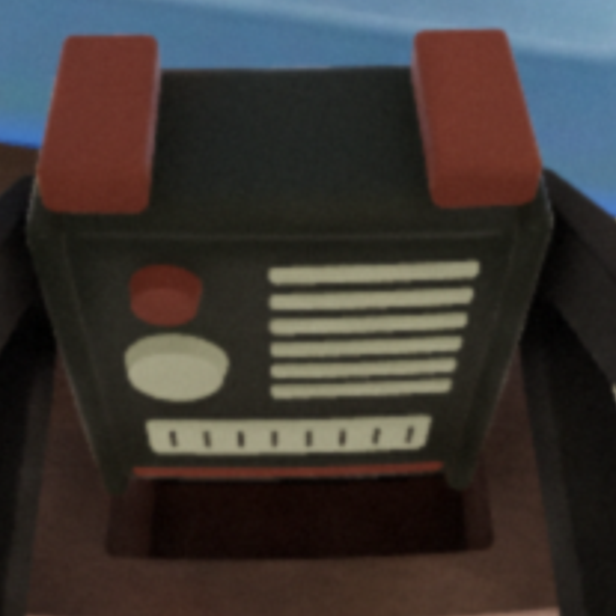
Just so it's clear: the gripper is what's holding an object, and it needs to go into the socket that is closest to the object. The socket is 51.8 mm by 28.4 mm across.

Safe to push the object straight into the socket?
Not yet. Tilt the object's rear end 3.2° left and 4.1° away from the camera, pivoting on its leading end. Move the object 1.0 mm right and 5.8 mm towards the camera. Then push it straight in.
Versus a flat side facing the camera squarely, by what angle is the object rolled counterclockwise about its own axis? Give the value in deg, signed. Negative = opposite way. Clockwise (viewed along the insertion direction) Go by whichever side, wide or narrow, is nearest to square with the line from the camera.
1.5
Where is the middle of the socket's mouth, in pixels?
x=298, y=470
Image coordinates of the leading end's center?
x=286, y=422
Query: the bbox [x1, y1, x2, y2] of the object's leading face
[107, 343, 467, 499]
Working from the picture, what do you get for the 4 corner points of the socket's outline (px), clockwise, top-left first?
x=125, y=389, x=474, y=379, x=495, y=548, x=103, y=557
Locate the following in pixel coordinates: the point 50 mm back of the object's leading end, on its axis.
x=287, y=192
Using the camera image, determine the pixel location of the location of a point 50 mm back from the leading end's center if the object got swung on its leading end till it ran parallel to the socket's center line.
x=258, y=170
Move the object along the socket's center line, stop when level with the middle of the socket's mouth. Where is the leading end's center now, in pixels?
x=287, y=436
